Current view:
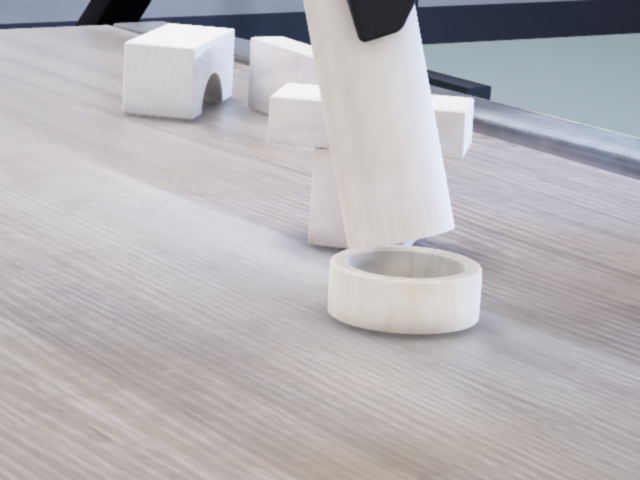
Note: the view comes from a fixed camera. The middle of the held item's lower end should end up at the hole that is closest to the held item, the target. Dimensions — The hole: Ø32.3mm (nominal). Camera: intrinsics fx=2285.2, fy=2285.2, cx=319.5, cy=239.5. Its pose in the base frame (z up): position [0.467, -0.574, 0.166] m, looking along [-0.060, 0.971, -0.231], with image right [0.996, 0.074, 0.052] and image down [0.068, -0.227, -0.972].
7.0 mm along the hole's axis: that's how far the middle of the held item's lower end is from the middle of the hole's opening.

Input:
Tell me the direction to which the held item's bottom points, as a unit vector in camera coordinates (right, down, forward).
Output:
[0.18, 0.98, 0.09]
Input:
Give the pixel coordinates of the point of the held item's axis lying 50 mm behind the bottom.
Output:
[368, 59]
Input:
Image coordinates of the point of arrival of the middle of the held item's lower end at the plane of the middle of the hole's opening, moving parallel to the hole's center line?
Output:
[399, 262]
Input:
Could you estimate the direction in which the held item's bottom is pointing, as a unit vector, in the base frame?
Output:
[0.24, -0.12, -0.96]
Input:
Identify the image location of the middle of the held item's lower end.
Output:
[401, 237]
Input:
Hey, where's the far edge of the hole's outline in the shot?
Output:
[407, 247]
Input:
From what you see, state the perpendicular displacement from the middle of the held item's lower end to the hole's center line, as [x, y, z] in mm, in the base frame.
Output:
[1.8, 0.5, 0.0]
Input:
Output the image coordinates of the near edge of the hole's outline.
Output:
[405, 276]
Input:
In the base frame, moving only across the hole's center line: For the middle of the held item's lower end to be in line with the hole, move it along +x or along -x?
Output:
+x
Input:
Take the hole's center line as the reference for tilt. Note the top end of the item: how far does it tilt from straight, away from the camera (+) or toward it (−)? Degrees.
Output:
7.6°
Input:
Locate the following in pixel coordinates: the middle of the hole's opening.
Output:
[406, 262]
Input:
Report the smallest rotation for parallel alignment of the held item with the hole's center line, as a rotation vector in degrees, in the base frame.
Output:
[7, 14, 0]
